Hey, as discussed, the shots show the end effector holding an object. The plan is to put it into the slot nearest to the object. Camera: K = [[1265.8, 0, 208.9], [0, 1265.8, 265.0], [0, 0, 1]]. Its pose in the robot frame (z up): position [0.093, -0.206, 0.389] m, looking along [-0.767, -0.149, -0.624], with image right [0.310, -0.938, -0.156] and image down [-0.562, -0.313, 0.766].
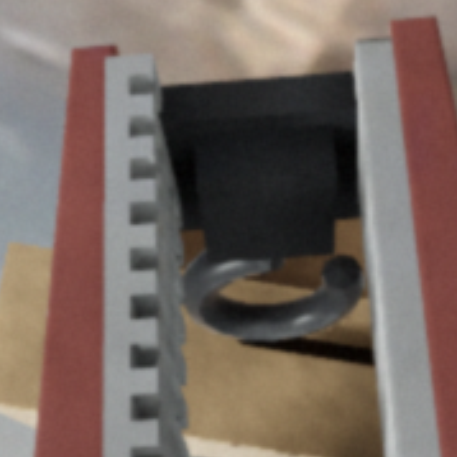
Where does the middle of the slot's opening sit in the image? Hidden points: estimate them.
(315, 335)
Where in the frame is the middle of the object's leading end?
(273, 330)
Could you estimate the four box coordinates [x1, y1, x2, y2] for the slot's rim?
[228, 304, 403, 367]
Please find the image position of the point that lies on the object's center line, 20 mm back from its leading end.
(268, 243)
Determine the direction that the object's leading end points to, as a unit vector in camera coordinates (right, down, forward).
[0.07, 0.49, 0.87]
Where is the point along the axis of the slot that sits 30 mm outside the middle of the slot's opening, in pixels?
(329, 290)
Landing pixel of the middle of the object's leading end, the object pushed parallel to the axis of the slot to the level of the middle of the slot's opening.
(273, 337)
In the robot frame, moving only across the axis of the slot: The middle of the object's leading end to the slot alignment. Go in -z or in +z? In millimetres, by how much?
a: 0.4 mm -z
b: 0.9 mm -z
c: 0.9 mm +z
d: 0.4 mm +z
b
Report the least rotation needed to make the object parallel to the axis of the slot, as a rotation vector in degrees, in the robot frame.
[7, -16, -4]
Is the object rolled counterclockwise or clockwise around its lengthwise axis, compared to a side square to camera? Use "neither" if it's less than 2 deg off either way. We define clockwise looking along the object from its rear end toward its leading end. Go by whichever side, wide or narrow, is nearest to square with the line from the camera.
neither
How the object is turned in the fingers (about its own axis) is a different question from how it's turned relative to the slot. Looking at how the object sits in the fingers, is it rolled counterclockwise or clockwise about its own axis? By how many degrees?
1 deg counterclockwise
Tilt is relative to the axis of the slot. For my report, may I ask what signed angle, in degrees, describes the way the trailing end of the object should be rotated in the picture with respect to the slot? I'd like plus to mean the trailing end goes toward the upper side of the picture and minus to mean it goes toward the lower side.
-18°
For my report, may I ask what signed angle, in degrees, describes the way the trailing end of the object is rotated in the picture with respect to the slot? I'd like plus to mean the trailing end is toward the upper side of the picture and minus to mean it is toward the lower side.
+18°
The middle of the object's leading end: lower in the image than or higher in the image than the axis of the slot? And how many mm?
0.2 mm lower
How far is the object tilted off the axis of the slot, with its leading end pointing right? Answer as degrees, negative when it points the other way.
+2
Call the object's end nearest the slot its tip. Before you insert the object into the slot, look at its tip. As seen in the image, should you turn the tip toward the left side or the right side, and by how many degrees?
The left side, 2 degrees
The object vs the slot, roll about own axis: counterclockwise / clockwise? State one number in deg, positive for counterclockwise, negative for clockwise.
+13
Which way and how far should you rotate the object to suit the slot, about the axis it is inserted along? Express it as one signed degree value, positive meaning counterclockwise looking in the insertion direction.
-13°
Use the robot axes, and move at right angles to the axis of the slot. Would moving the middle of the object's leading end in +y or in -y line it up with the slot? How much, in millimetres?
4.6 mm -y
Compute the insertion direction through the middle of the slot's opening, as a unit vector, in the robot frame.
[-0.85, -0.24, -0.46]
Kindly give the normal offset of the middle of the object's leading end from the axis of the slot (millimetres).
5.1
